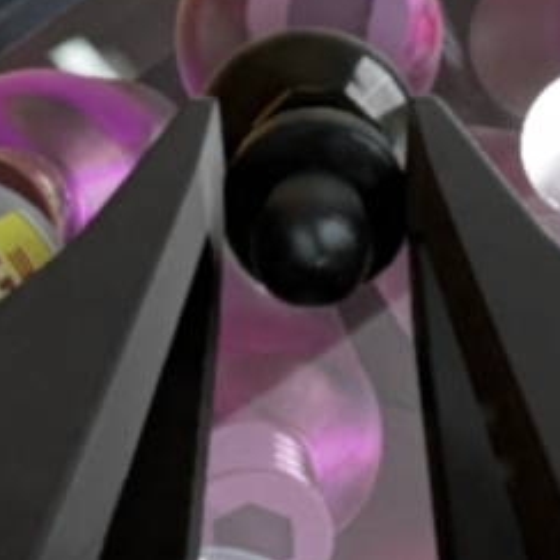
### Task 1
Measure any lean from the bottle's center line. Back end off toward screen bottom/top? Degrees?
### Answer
Toward screen bottom, 6°

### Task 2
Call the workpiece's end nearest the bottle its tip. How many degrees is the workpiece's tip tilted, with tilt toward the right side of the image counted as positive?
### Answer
4°

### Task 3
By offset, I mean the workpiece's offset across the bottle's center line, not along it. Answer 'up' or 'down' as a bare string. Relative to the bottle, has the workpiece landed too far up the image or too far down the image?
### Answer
down

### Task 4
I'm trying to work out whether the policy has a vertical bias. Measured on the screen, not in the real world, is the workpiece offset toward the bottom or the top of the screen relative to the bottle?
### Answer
Bottom

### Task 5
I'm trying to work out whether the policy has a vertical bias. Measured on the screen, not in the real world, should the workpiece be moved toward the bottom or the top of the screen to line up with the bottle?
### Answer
Top
